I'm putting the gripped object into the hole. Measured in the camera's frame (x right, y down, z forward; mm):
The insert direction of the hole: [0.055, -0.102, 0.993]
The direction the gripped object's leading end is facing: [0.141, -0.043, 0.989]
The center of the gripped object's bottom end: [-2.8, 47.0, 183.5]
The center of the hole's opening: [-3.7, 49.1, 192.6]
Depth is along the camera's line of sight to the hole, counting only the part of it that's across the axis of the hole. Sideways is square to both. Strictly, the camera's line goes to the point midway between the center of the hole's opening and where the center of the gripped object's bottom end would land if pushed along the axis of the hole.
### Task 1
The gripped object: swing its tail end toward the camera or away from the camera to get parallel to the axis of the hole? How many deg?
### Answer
Away, 2°

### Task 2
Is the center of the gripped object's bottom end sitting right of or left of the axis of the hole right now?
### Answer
Right

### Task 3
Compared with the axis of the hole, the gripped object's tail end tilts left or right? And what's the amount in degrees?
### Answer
Left, 5°

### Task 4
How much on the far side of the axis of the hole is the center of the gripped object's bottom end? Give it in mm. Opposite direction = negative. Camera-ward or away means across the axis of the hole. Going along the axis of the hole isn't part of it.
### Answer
-3
